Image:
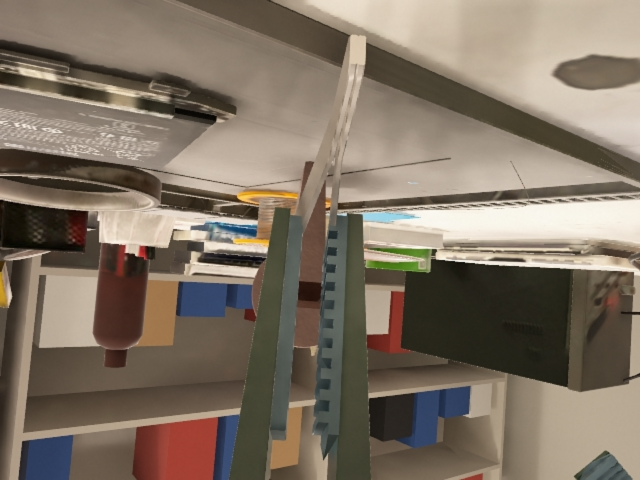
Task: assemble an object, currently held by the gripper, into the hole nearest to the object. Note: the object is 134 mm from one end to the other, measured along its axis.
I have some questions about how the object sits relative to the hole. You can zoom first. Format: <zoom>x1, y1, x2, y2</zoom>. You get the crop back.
<zoom>200, 210, 380, 390</zoom>
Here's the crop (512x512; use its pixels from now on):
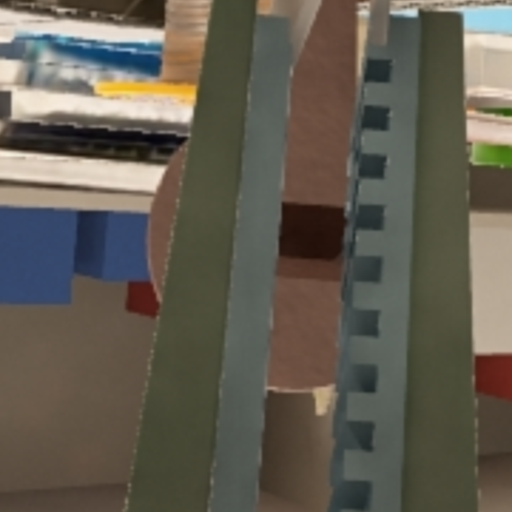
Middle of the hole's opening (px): (298, 240)
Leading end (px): (286, 220)
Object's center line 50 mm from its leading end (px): (314, 106)
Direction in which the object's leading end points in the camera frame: [-0.09, 0.31, 0.95]

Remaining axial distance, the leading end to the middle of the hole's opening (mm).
Hard to tell from nearly end-on: about 0 to 18 mm. A side view would help.
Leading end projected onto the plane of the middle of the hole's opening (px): (285, 219)

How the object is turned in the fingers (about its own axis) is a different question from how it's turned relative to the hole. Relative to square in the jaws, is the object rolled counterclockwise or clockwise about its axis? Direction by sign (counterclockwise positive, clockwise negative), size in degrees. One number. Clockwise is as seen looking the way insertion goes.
0.7

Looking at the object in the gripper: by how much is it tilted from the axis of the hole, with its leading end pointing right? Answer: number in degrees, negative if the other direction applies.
-0.8

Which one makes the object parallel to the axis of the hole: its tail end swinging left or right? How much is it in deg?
Left, 0.8°

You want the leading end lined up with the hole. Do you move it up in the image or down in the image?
Down

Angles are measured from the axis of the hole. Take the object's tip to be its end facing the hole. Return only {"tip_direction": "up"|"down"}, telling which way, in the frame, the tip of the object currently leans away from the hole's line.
{"tip_direction": "down"}

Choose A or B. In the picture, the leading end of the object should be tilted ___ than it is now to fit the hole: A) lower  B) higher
B
